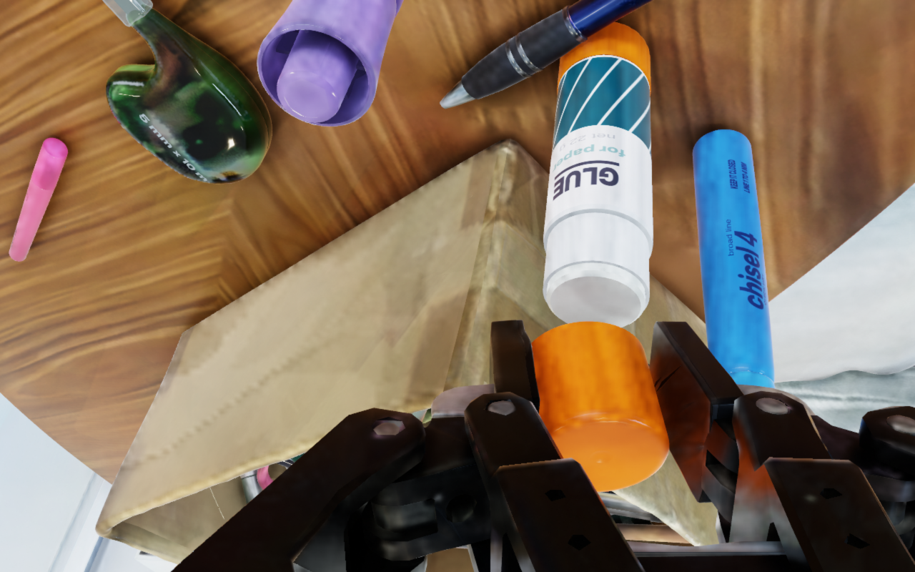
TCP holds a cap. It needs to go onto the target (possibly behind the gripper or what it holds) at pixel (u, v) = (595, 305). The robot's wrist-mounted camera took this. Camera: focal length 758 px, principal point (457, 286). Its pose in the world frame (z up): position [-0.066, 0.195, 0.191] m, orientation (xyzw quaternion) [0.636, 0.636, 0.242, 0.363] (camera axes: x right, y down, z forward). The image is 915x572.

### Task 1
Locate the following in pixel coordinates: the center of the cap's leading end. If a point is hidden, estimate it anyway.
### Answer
(582, 363)
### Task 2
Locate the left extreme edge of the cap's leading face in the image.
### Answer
(520, 366)
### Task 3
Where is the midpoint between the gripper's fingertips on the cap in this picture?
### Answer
(583, 361)
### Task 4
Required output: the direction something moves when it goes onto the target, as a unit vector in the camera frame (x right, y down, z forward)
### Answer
[0.15, -0.77, 0.62]
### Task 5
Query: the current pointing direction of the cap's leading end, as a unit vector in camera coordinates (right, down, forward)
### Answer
[0.00, -0.67, 0.74]
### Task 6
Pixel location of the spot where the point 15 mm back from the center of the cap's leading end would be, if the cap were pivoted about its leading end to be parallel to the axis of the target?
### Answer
(579, 422)
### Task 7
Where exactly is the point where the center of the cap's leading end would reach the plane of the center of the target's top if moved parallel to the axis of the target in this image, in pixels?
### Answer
(585, 310)
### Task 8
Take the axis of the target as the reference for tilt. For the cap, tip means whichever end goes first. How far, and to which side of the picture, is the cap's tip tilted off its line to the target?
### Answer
10° to the left
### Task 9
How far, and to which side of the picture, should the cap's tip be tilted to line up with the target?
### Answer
10° to the right
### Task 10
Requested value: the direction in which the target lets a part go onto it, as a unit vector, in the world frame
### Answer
[0.00, 0.00, -1.00]
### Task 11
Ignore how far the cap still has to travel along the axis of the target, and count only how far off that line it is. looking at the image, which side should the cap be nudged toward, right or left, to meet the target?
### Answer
right
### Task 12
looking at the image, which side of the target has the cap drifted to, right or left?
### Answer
left
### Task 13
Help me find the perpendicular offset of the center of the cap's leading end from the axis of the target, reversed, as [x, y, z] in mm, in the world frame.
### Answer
[-2.1, 2.2, 0.0]
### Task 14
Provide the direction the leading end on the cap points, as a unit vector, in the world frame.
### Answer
[0.14, -0.17, -0.98]
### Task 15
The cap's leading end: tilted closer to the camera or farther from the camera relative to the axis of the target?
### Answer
Farther
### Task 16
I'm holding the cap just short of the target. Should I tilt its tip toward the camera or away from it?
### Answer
Toward the camera.
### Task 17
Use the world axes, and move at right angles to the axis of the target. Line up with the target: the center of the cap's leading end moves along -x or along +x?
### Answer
-x
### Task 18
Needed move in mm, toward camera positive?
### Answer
2.1 mm
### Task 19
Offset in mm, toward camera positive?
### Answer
-2.1 mm
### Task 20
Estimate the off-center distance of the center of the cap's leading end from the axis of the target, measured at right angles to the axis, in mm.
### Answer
3.0
